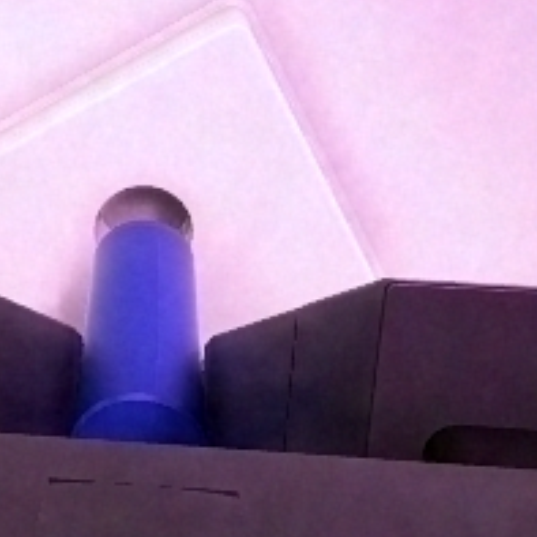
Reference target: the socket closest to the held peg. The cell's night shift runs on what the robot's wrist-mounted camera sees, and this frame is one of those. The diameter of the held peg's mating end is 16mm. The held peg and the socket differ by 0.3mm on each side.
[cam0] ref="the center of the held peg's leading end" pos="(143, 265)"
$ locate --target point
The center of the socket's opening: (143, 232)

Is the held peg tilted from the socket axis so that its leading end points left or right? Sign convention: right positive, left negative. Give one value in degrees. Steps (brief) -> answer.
Leading end at (143, 265)
30 mm back along its center line: (140, 366)
If it were straight, that would be at (140, 363)
The difference has a component of 0.5 px left
At about 7.61 px/mm, that's 0.5 / 7.61 = 0.1 mm
Its rear end leans asin(0.1 / 30) = 0° that way
Answer: 0
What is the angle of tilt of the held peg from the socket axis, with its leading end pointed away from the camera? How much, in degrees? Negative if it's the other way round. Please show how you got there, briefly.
If it were straight, the held peg would be seen about 26° from end-on
It's seen about 26° from end-on
Its rear end leans 26 - 26 = 0°
Answer: 0
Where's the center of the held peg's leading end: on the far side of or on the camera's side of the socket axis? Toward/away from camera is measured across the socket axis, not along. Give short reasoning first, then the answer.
Leading end at (143, 265), socket at (143, 232)
Gap along the axis ≈ 16.9 mm
Pushed straight in, it lands at (144, 222)
Its miss has a component of 10.4 px towards the camera
Scale that way ≈ 5.38 px/mm
Offset = 10.4 / 5.38 = 1.9 mm
Answer: Camera's side
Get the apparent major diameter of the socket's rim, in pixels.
99 px
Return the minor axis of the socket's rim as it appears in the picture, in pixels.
89 px
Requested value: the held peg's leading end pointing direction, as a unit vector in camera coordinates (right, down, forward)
[0.07, -0.49, 0.87]
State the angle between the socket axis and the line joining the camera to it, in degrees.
24°
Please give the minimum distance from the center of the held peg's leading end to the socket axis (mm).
1.9 mm
